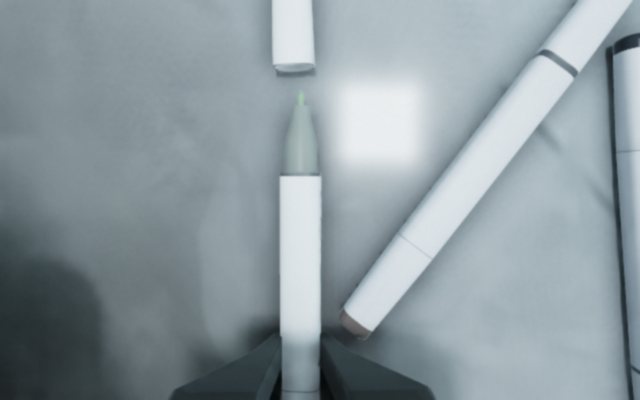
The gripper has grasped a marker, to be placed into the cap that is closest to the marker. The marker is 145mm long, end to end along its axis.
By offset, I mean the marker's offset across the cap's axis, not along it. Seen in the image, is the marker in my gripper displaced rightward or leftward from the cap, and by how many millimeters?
Rightward, 2.1 mm

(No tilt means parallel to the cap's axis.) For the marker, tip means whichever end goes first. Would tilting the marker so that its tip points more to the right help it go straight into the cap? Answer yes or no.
no

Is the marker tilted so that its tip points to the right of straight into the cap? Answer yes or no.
yes

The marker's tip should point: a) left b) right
a
